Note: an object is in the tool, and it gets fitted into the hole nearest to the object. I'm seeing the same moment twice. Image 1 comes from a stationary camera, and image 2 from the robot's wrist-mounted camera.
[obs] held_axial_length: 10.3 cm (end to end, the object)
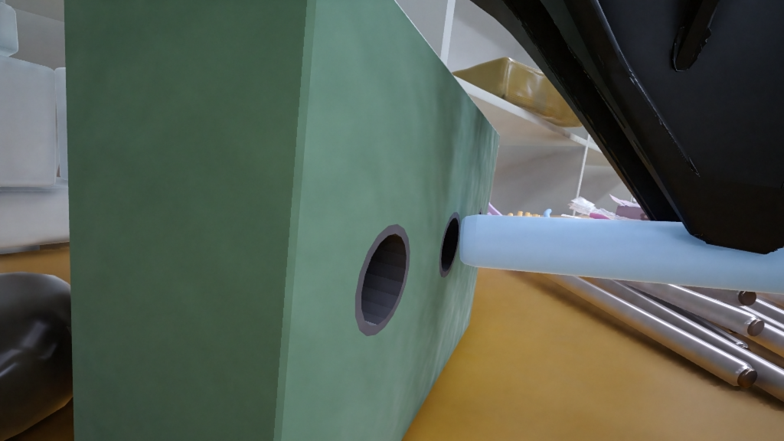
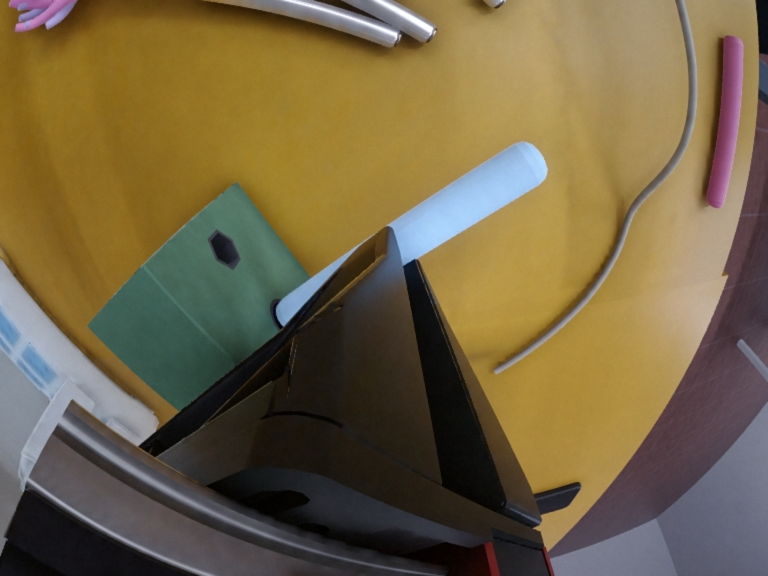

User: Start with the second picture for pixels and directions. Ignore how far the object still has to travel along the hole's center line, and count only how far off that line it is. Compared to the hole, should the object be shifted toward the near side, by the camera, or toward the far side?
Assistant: Toward the far side, 1.9 mm.

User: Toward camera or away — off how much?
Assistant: 1.9 mm toward the camera.

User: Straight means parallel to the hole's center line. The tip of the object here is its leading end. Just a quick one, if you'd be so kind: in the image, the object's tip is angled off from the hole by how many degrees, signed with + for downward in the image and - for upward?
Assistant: +4°

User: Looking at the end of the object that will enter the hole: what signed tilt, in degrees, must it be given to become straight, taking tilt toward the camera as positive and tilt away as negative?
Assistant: 9°

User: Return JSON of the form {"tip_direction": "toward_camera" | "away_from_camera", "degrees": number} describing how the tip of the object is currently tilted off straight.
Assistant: {"tip_direction": "away_from_camera", "degrees": 9}

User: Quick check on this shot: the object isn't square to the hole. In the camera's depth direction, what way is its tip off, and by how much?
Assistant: Away from the camera, 9°
